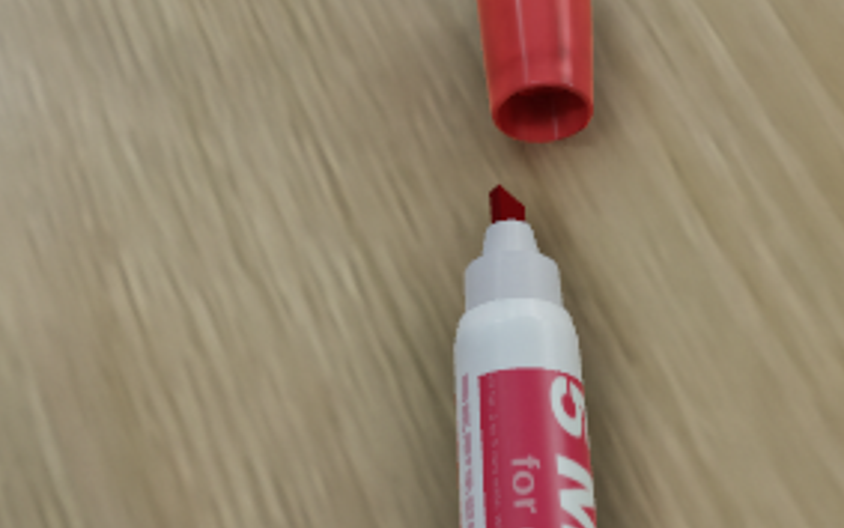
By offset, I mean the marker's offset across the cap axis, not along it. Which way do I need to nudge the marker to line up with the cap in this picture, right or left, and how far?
Right, 6.6 mm
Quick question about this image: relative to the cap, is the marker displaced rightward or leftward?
It's displaced leftward.
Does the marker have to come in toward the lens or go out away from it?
out
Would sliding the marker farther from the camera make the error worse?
No
